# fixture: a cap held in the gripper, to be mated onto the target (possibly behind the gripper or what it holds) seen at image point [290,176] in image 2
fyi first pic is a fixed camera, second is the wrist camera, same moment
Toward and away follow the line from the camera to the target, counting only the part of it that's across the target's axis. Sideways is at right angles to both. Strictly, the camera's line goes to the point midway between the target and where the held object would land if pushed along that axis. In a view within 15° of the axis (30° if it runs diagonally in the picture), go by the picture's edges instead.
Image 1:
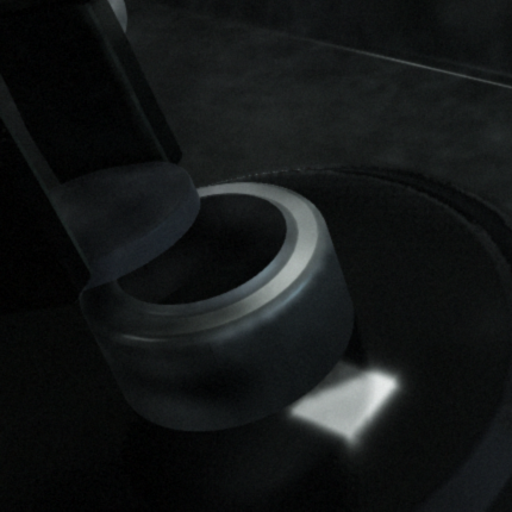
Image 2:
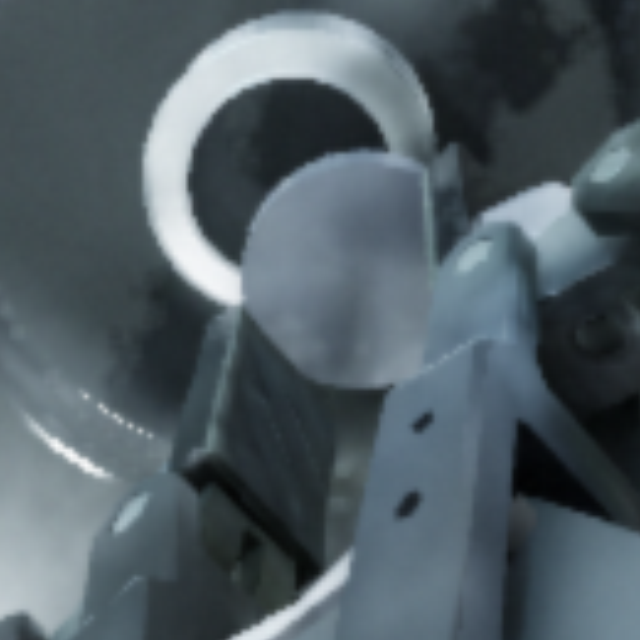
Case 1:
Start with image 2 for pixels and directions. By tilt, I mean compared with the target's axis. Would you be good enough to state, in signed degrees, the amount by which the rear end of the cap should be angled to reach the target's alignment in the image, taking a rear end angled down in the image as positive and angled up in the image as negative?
-10°
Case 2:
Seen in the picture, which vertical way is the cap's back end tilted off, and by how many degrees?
Down, 10°
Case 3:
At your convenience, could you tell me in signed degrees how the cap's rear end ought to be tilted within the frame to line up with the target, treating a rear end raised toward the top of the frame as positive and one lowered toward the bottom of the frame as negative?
+10°
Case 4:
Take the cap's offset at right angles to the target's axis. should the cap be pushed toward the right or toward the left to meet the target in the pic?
toward the left
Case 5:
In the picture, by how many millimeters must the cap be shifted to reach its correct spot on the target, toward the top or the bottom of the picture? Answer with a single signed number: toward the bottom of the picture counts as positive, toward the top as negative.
-11.6 mm
